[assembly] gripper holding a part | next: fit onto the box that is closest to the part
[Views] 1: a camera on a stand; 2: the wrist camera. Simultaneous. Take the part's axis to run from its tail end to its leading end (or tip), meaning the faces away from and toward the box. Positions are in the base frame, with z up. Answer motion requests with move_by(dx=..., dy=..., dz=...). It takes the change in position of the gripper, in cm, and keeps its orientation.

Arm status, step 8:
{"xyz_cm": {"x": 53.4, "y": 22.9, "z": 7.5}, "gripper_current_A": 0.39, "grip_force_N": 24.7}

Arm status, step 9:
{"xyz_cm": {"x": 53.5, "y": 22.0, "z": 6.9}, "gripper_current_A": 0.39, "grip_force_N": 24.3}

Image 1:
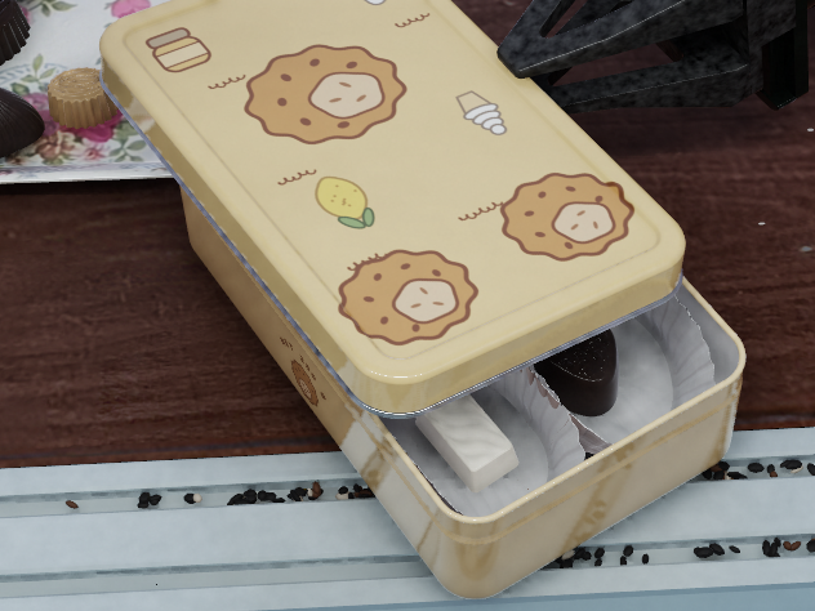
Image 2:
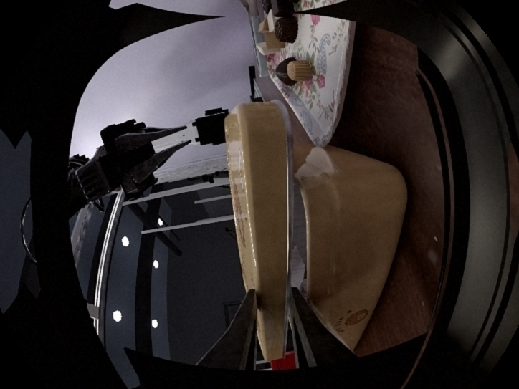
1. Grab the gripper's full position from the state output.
{"x": 53.5, "y": 22.0, "z": 6.9}

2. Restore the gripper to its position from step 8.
move_by(dx=-0.1, dy=0.9, dz=0.6)
